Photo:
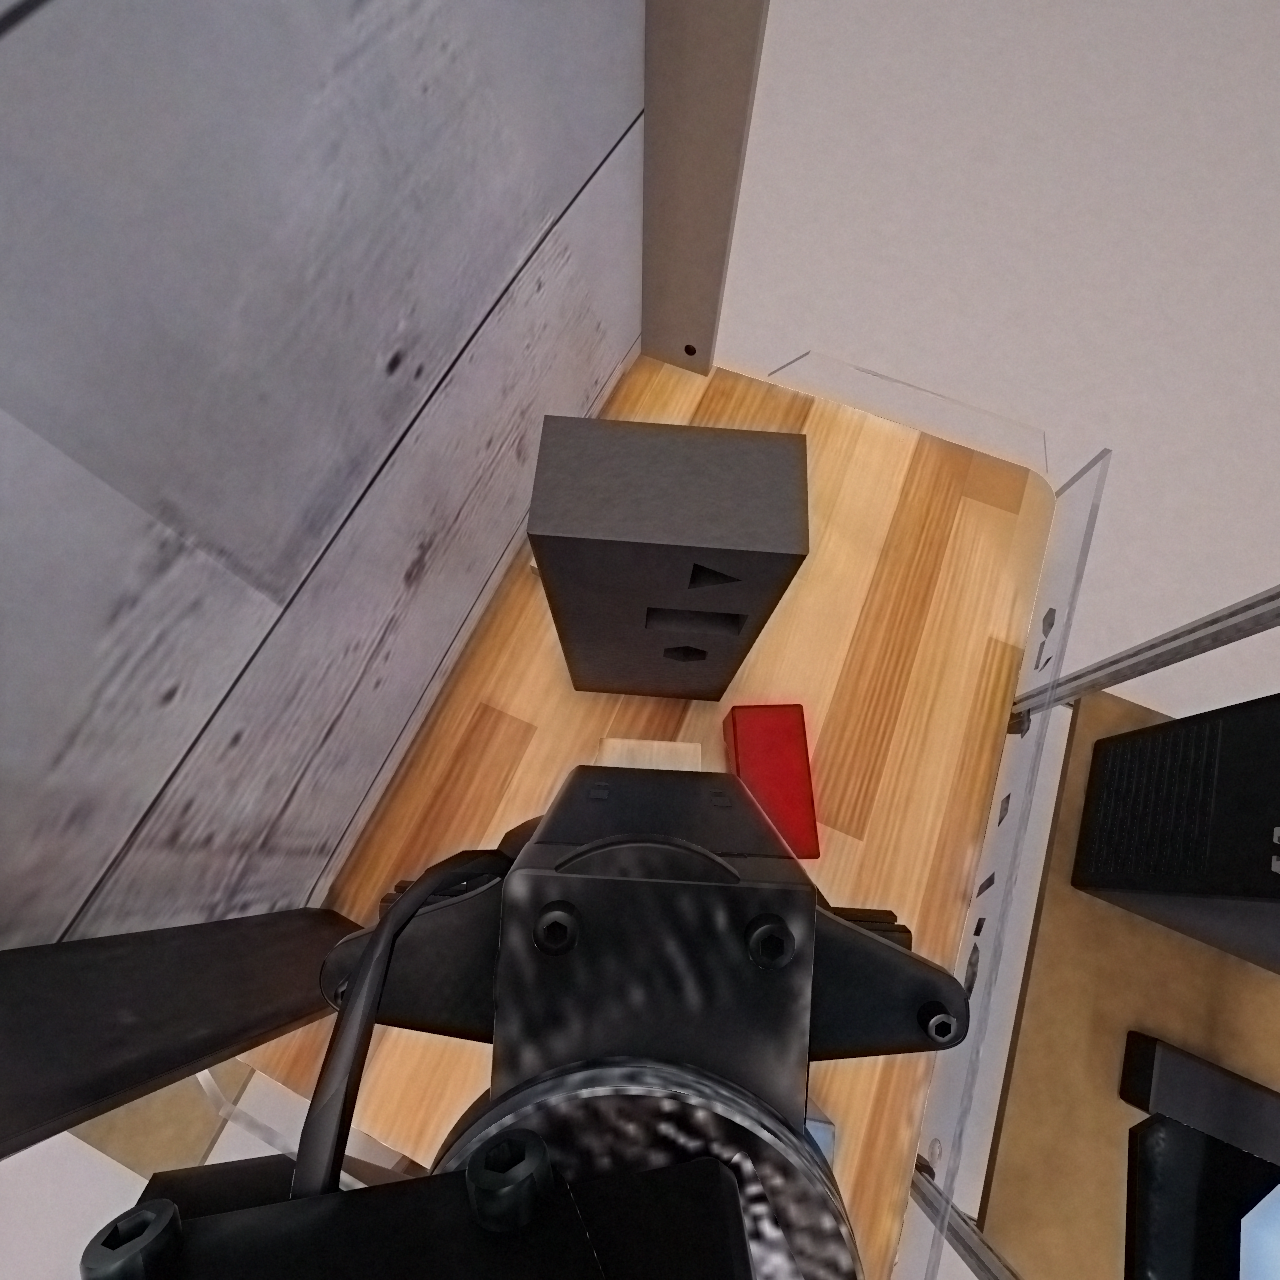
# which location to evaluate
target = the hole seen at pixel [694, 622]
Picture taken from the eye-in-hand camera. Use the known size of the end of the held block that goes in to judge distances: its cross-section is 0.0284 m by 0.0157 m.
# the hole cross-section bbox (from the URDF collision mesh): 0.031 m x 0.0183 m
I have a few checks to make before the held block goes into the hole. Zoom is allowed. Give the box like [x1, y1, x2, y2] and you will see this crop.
[470, 550, 760, 840]
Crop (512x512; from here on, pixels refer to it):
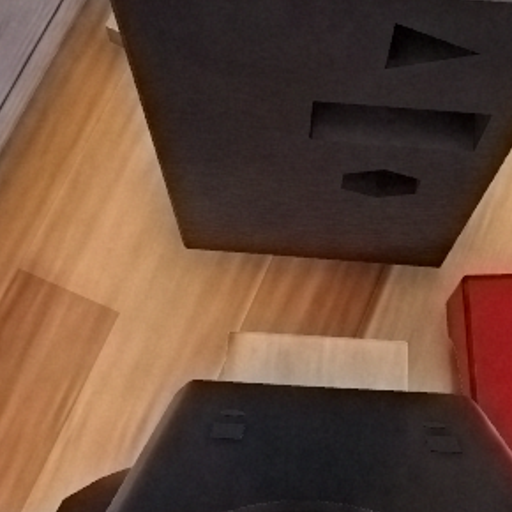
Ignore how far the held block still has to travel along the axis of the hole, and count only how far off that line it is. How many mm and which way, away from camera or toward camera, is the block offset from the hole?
3.7 mm toward the camera.
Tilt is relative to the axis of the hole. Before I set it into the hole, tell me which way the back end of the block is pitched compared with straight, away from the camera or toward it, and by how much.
Toward the camera by 17°
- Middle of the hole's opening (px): [397, 127]
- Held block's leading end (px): [316, 353]
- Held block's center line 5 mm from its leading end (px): [314, 381]
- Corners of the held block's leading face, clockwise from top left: [228, 325], [407, 337], [397, 379], [231, 368]
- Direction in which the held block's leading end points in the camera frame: [0.06, -0.80, 0.60]
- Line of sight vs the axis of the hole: 68°
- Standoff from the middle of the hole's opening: 42.0 mm
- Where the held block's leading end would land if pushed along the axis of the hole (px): [331, 116]
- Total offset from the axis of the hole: 12.2 mm
